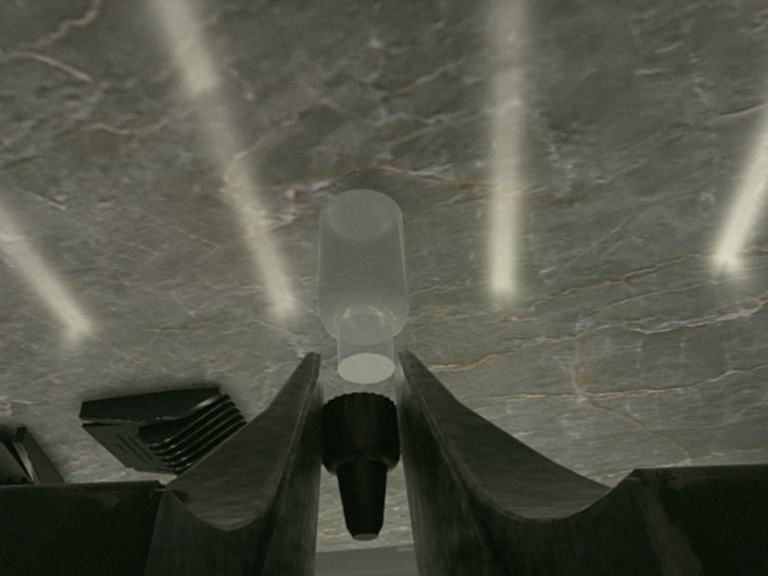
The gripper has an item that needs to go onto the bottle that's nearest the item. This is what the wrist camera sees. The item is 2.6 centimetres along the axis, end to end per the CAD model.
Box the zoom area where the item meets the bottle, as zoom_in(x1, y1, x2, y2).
zoom_in(170, 276, 470, 576)
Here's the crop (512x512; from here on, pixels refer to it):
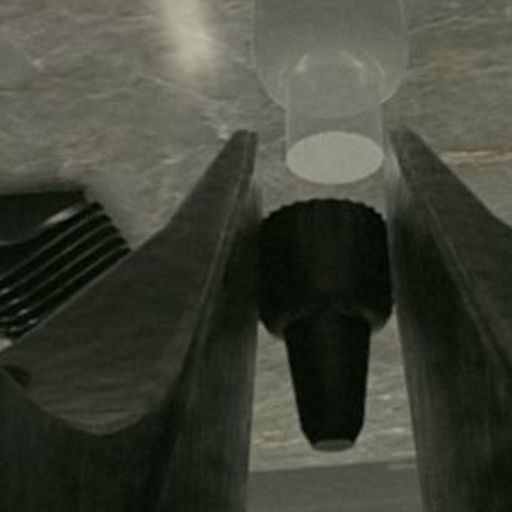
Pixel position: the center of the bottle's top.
(334, 158)
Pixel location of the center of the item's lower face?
(321, 227)
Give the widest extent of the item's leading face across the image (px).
129 px
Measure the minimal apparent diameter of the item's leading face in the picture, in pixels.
58 px
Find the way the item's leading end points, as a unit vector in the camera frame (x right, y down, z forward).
[-0.07, -0.81, 0.59]
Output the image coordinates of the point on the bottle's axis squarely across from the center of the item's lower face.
(336, 212)
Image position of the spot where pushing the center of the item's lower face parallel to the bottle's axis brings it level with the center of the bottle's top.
(320, 173)
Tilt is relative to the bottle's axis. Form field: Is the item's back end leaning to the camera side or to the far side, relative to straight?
The back end leans 2° to the far side.
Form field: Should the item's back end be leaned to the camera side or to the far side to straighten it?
The back end should be leaned 2° to the camera side.
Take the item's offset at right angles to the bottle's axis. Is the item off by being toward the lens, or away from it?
Away from the lens, 3 mm.
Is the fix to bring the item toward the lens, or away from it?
Toward the lens, 3 mm.
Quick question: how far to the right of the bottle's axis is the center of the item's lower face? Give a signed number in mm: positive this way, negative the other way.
-2
